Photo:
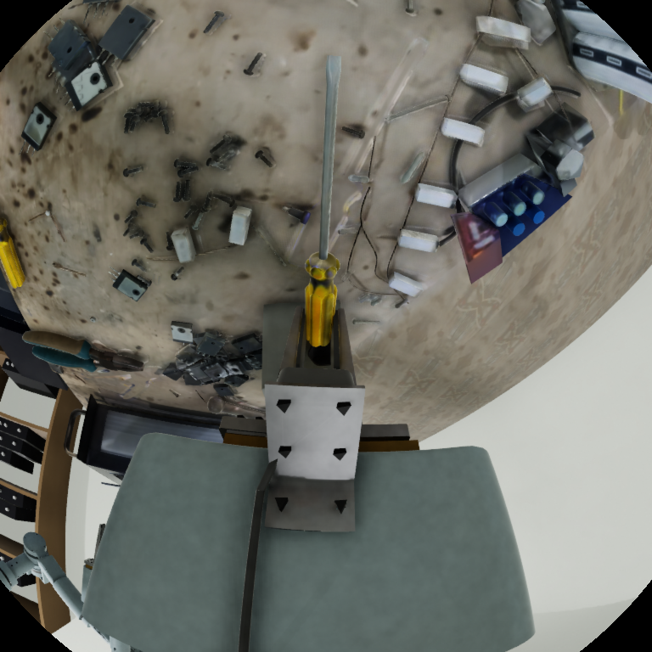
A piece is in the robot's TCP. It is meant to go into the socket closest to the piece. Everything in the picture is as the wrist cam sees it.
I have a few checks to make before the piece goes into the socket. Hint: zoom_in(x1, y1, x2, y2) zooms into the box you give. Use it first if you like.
zoom_in(240, 240, 400, 400)
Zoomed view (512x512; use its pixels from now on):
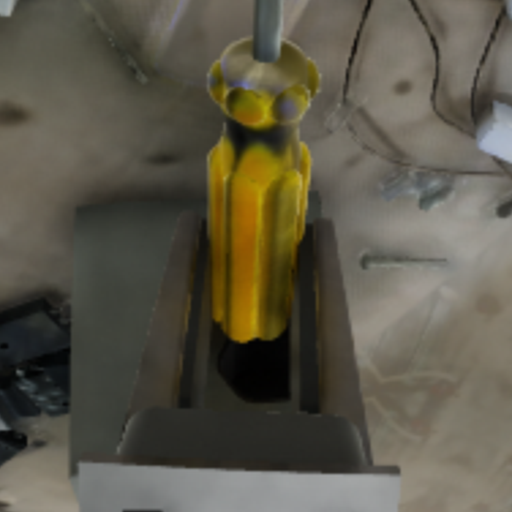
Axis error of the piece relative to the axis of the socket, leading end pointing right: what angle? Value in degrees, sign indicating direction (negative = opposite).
-1
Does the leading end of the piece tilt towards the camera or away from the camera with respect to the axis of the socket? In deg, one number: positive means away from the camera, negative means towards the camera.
-1
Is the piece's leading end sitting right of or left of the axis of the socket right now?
left
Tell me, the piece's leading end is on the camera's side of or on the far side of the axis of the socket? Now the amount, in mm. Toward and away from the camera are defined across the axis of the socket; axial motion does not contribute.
6 mm to the far side
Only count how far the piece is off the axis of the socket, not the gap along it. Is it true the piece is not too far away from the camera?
No
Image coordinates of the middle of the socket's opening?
(267, 361)
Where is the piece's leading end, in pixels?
(251, 315)
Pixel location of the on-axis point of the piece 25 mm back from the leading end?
(255, 239)
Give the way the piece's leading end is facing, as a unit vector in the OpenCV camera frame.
[-0.05, 0.63, 0.77]
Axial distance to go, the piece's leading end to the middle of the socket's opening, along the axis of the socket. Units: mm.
9 mm
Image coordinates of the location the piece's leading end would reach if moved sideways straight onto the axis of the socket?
(268, 338)
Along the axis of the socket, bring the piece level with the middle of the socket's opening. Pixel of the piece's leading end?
(250, 339)
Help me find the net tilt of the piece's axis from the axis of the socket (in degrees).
1
